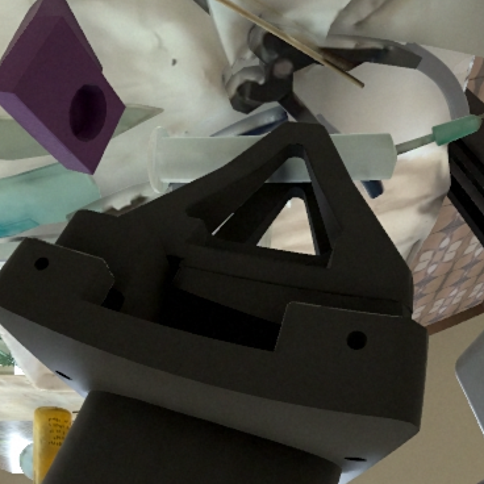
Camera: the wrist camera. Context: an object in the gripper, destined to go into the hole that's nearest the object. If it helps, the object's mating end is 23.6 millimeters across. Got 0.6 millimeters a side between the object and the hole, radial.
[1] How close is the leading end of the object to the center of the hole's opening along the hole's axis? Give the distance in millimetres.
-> 41.8 mm
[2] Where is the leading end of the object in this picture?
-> (158, 159)
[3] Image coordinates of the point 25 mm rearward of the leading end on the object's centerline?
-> (227, 159)
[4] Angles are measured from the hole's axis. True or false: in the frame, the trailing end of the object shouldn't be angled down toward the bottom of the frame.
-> False
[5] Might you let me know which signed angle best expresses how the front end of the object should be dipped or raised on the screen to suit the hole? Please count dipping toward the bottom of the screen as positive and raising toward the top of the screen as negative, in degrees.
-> -9.4°
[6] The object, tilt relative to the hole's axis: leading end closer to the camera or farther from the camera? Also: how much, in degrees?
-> 10.9° closer
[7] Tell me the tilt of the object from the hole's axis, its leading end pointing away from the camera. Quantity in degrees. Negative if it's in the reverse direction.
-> -10.9
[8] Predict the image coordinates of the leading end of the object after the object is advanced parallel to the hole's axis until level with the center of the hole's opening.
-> (71, 143)
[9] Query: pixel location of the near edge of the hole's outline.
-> (69, 108)
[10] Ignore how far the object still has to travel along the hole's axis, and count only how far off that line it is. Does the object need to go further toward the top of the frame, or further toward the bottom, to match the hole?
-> Further toward the top
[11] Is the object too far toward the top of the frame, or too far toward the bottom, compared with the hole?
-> Too far toward the bottom
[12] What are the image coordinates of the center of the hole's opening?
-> (88, 112)
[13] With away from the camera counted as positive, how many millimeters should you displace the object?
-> 8.2 mm
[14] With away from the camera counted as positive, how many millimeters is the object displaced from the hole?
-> -8.2 mm
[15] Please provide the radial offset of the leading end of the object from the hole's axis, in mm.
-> 16.0
